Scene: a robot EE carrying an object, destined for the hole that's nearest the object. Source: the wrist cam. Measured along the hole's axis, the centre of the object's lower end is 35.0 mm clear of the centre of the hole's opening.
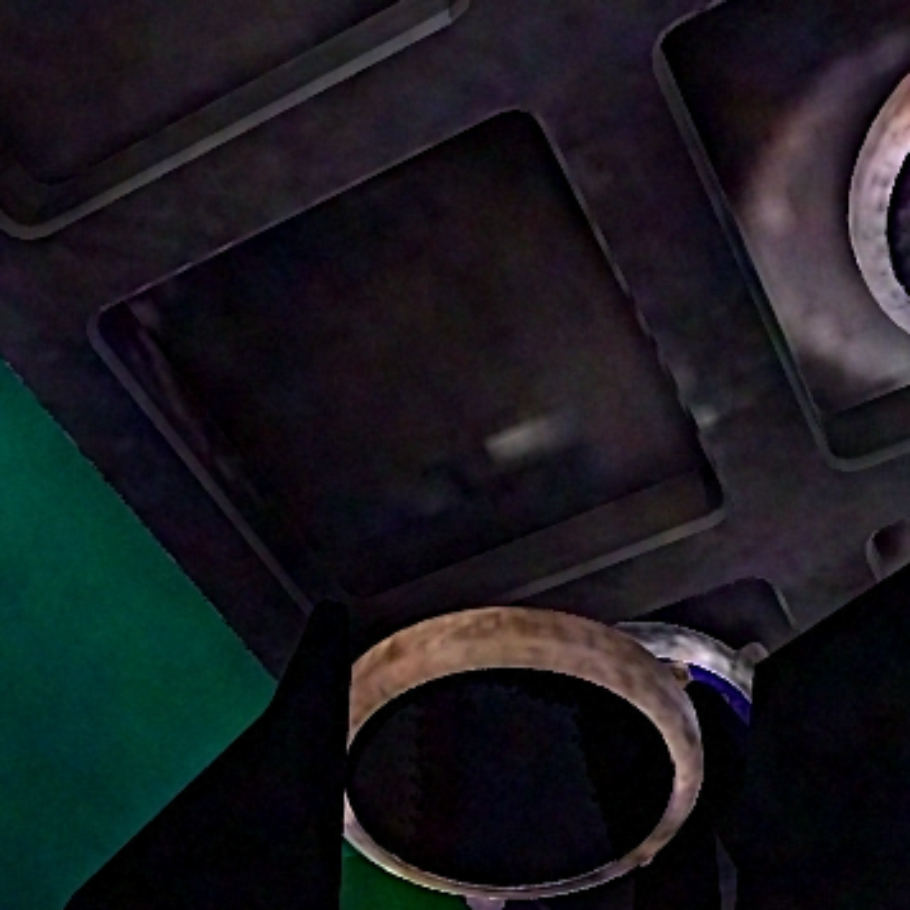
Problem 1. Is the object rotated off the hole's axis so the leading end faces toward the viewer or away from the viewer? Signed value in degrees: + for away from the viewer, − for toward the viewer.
0.2
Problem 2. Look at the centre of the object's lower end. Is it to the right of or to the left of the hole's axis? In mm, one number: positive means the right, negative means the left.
10.6
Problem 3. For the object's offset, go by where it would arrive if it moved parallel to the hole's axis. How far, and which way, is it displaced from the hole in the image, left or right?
10.6 mm right
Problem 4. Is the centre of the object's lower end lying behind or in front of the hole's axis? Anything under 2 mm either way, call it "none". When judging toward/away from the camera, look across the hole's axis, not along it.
behind
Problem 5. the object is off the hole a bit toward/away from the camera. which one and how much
away, 21.3 mm
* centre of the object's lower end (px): [507, 736]
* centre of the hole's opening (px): [424, 422]
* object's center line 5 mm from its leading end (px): [507, 767]
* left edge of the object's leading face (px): [322, 733]
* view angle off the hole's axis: 34.7°
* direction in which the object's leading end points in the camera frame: [0.02, -0.65, 0.76]
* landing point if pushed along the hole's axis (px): [502, 550]
